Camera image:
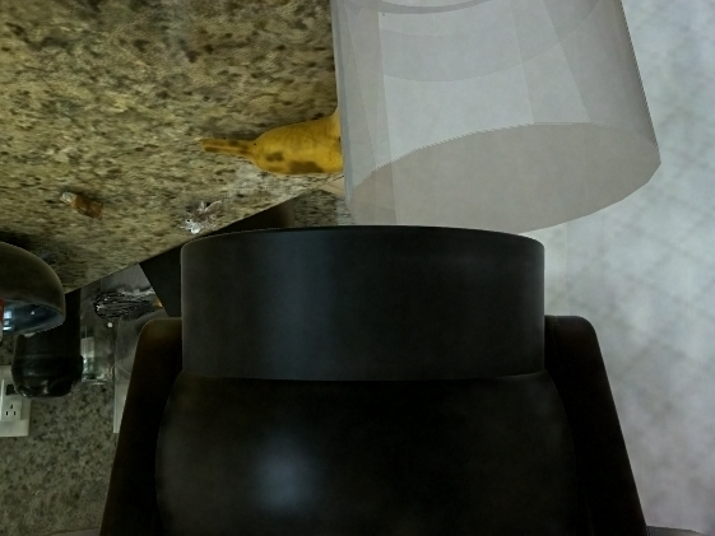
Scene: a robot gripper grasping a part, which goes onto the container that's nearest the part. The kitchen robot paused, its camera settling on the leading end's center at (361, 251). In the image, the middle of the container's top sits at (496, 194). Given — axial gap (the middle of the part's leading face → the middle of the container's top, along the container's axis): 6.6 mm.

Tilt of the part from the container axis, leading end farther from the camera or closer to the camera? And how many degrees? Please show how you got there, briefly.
If it were straight, the part would be seen about 73° from end-on
It's seen about 83° from end-on
Its rear end leans 83 - 73 = 10° farther from the camera, so its leading end points closer to the camera
=> closer, 10°
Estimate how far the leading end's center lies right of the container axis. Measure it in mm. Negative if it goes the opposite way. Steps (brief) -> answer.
Leading end at (361, 251), container at (496, 194)
Gap along the axis ≈ 6.6 mm
Pushed straight on, it lands at (357, 206)
Its miss has a component of 140.1 px left
Scale that way ≈ 7.26 px/mm
Offset = 140.1 / 7.26 = 19.3 mm
=> -19.3
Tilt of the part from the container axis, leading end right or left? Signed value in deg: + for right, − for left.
6
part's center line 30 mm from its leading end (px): (362, 481)
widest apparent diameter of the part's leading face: 363 px
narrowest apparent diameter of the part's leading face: 43 px
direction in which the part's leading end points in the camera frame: [0.00, -0.99, 0.15]
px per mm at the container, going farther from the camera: 2.6
